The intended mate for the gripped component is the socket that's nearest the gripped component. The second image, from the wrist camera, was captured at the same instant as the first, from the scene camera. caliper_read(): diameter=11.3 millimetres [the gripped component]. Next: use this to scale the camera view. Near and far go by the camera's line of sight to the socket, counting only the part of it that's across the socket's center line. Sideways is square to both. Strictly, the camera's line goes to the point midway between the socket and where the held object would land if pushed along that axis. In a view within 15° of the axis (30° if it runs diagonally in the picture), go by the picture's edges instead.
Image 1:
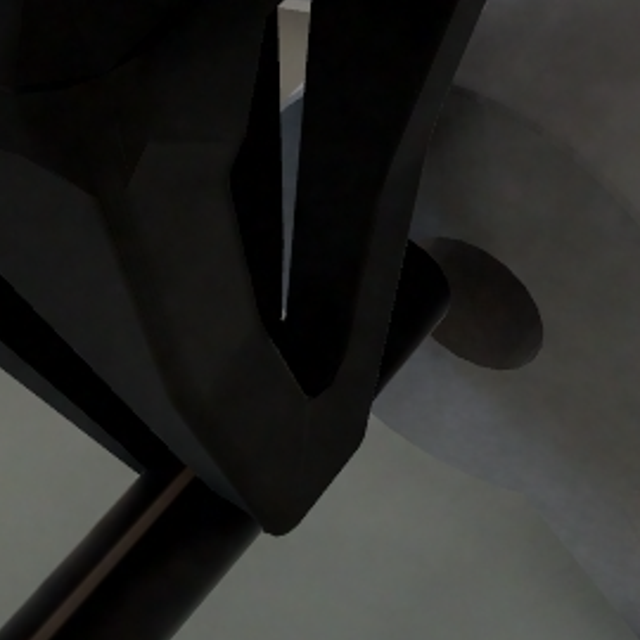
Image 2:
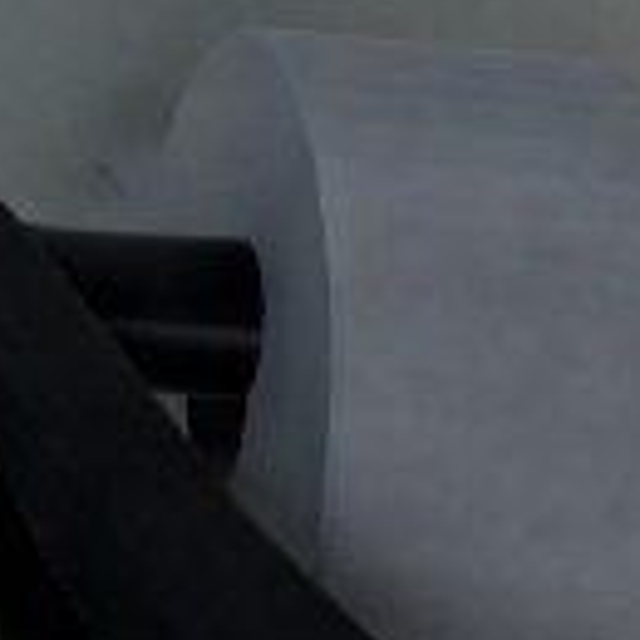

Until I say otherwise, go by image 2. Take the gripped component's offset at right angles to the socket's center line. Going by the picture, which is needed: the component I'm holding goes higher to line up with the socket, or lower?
lower
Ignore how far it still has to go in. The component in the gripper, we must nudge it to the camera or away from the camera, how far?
Away from the camera, 6.2 mm.
